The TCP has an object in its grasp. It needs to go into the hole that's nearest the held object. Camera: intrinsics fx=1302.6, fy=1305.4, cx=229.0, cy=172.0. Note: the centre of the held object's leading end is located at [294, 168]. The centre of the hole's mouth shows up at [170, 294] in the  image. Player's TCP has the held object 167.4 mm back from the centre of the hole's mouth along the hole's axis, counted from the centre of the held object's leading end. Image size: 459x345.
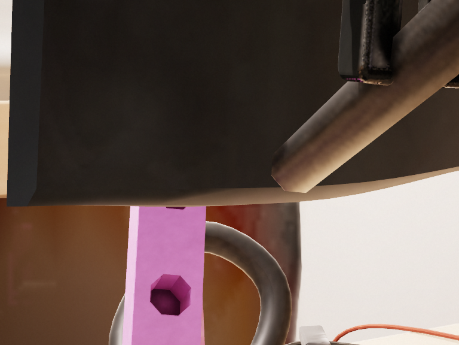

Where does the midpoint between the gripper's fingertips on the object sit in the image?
[405, 82]
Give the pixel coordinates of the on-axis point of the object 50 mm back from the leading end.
[348, 122]
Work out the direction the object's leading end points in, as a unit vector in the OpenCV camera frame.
[-0.21, 0.22, 0.95]
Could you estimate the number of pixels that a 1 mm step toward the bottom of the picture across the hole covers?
2.5
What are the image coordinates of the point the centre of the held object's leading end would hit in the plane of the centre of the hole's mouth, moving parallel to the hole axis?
[190, 296]
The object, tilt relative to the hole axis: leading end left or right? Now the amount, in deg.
Left, 1°
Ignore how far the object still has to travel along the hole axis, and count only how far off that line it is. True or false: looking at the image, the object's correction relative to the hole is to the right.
False
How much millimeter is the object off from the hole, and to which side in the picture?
8 mm to the right
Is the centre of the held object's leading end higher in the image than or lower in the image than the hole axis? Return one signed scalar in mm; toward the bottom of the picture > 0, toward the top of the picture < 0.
0
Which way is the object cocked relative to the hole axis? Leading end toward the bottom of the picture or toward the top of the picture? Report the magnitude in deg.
Up, 5°
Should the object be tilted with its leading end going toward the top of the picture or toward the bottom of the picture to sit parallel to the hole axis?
Down
